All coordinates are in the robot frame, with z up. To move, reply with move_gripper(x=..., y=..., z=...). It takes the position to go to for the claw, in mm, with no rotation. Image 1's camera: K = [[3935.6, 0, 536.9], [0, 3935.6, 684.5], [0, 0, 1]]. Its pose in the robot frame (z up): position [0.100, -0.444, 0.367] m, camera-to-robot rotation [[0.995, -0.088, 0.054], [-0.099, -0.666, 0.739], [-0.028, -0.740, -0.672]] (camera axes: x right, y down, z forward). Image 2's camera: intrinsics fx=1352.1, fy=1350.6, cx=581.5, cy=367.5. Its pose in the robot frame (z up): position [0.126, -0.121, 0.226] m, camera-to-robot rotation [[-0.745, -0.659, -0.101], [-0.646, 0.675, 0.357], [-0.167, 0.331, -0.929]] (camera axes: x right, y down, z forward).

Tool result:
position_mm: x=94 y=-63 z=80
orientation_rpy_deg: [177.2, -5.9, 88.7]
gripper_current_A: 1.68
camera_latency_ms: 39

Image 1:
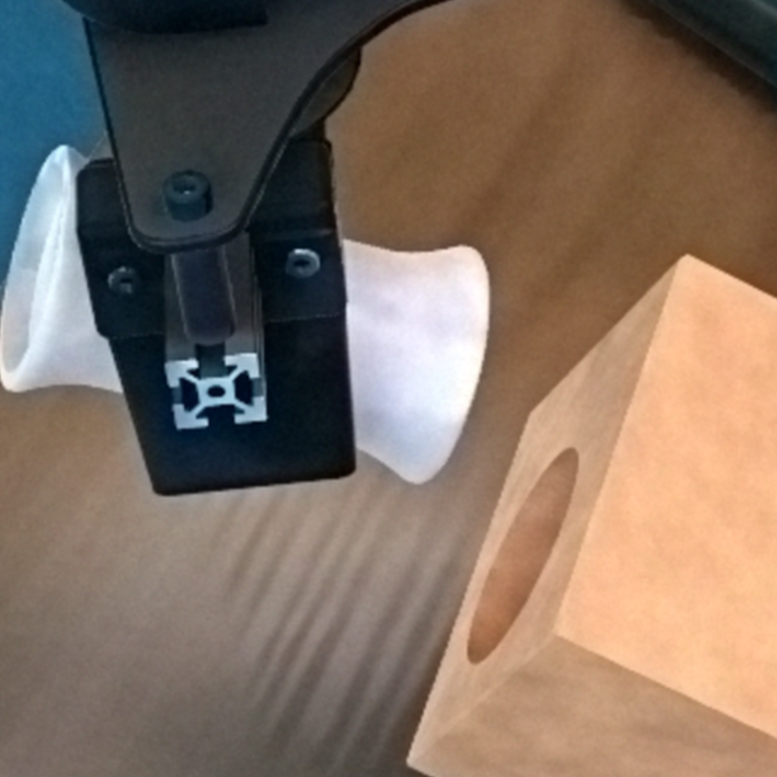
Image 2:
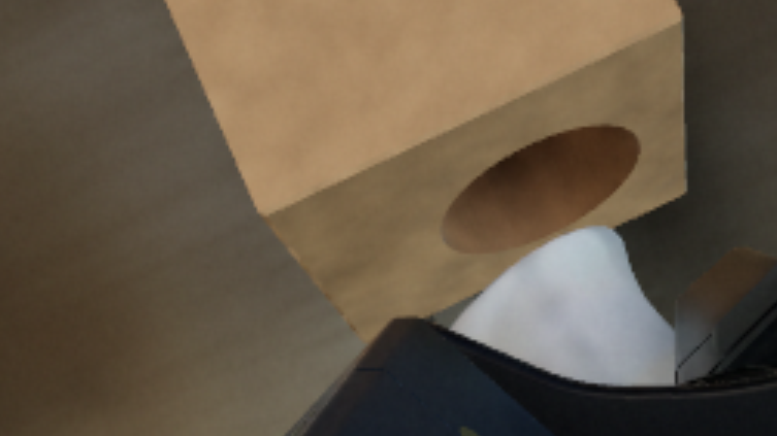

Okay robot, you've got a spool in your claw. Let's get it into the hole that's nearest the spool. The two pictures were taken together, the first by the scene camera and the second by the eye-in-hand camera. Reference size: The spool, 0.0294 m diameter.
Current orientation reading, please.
[177.2, -5.9, 88.7]
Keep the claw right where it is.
move_gripper(x=94, y=-63, z=80)
